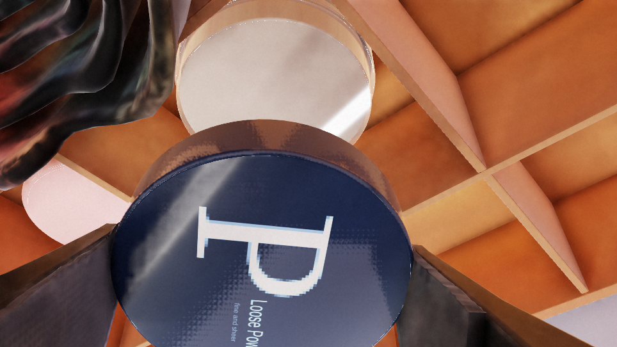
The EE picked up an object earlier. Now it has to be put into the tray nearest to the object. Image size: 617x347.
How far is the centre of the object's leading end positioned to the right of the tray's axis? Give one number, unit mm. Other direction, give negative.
-0.7
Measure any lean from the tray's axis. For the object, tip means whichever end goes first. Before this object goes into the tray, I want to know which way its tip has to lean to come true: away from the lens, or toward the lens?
Toward the lens
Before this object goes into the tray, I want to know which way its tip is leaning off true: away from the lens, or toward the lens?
Away from the lens
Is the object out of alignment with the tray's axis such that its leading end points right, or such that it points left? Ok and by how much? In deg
Right, 0.6 degrees
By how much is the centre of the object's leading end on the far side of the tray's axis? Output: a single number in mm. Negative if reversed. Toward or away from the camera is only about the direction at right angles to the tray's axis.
-0.3
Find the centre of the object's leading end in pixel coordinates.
[267, 243]
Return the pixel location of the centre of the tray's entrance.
[274, 162]
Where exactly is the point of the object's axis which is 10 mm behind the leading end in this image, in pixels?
[266, 271]
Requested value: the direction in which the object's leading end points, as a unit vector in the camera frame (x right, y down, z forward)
[-0.05, -0.52, 0.85]
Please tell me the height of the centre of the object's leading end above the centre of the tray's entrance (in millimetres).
27.3 mm
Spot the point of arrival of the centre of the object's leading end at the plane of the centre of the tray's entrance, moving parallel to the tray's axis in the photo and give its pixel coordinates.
[271, 162]
